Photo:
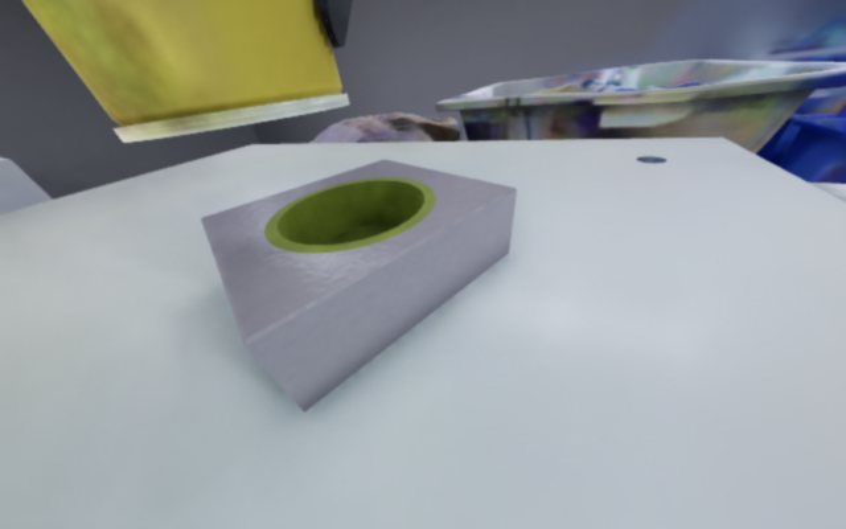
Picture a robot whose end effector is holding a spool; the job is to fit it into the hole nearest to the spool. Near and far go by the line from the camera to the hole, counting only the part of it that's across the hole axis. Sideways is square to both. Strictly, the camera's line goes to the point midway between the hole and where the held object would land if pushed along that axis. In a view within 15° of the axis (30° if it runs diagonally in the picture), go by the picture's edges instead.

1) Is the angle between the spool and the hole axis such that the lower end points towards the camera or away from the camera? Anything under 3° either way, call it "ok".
ok
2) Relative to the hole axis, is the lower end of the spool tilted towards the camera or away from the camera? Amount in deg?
1.4° towards
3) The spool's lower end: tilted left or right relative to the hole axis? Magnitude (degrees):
0.7° right
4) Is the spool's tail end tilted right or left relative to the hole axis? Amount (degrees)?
0.7° left
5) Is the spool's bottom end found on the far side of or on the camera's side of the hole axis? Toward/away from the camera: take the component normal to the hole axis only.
camera's side
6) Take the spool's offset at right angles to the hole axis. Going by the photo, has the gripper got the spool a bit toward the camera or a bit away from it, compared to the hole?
A bit toward the camera, 8 mm.
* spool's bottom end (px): (253, 120)
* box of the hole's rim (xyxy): [277, 180, 424, 245]
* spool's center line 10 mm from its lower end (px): (221, 52)
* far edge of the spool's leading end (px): (261, 116)
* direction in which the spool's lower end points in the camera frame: [0.13, 0.80, 0.59]
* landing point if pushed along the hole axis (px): (303, 231)
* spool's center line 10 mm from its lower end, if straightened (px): (222, 52)
